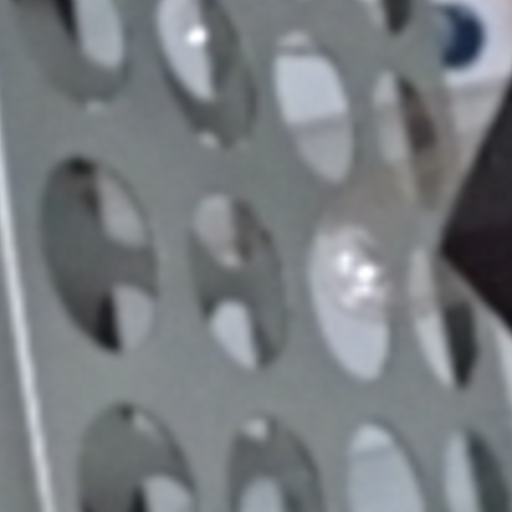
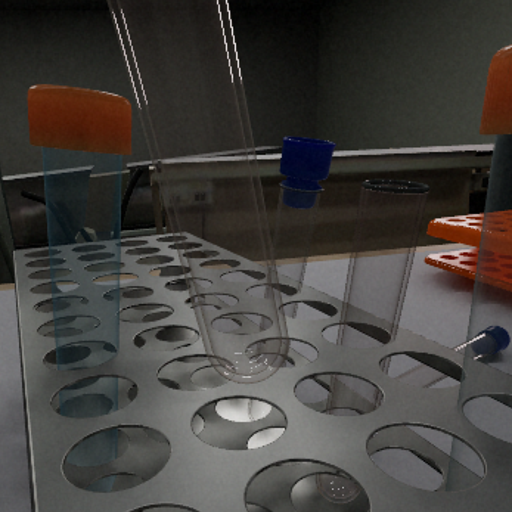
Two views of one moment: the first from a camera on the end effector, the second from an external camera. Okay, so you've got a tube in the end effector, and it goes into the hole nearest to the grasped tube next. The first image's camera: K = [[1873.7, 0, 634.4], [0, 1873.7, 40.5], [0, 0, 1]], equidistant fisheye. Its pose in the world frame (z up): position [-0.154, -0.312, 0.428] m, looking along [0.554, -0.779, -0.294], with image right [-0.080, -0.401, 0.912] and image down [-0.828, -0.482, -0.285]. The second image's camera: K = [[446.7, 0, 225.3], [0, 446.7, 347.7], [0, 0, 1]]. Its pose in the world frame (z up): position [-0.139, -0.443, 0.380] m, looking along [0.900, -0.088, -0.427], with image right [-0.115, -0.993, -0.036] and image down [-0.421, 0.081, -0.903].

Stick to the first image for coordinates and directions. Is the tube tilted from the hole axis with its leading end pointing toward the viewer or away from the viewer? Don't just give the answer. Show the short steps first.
If it were straight, the tube would be seen about 62° from end-on
It's seen about 52° from end-on
Its tail end leans 62 - 52 = 10° toward the viewer, so its leading end points away from the viewer
Answer: away

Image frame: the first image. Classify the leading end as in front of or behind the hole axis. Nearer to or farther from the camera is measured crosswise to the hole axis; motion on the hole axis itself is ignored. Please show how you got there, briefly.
The first image: leading end at (334, 269), hole at (240, 280)
The second image: leading end at (254, 376), hole at (238, 420)
Let g be the gap along the axis, d the offset away from the first image's camera, and s the offset downward in the first image
s ≈ 1.5 mm
In the first image it looks 9.4 mm out along the axis: 0.86 g + 0.51 d = 9.4
In the second image it looks 3.1 mm across the axis (right is positive): 0.78 d + 0.62 s = 3.1
Solving: g = 9.3 mm, d = 2.8 mm
Answer: behind

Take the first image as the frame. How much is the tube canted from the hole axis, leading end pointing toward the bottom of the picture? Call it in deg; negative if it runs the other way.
5
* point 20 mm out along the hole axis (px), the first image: (410, 232)
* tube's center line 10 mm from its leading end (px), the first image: (409, 239)
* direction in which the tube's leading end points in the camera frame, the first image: [-0.82, 0.35, 0.45]
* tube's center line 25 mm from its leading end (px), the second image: (224, 247)
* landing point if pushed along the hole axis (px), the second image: (254, 418)
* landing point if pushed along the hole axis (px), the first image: (257, 290)
